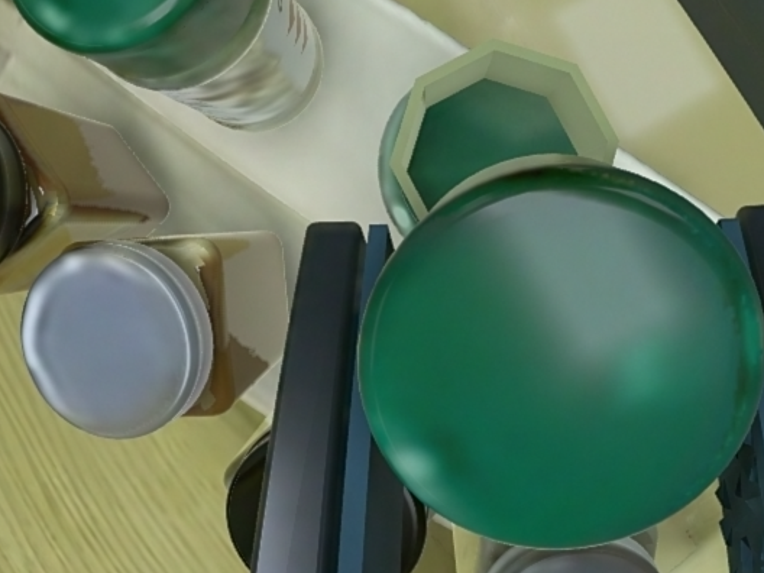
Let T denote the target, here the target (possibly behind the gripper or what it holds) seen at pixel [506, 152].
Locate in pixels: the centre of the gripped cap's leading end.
(551, 308)

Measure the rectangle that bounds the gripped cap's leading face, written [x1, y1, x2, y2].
[396, 154, 700, 447]

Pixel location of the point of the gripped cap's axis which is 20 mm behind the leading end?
(564, 367)

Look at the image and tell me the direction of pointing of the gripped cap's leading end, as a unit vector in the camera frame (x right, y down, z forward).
[0.04, 0.00, 1.00]

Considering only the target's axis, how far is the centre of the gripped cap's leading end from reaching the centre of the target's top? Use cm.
Can't tell exactly when looking along the axis: roughly 0.40 to 1.50 cm. A side view would help.

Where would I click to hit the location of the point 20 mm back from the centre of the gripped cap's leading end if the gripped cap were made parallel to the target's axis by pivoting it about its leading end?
(586, 335)

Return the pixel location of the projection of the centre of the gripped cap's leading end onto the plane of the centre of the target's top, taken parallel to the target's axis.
(538, 298)

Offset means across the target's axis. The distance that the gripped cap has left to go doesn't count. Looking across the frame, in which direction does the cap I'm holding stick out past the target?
To the right.

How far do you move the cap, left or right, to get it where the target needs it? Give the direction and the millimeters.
4.0 mm left

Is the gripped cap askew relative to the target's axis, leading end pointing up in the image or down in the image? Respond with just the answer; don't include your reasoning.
up

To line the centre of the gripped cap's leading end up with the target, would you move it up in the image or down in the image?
up

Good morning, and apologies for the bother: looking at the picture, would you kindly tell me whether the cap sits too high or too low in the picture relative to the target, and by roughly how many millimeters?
Too low, by 18.2 mm

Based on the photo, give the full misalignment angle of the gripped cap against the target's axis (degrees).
10°
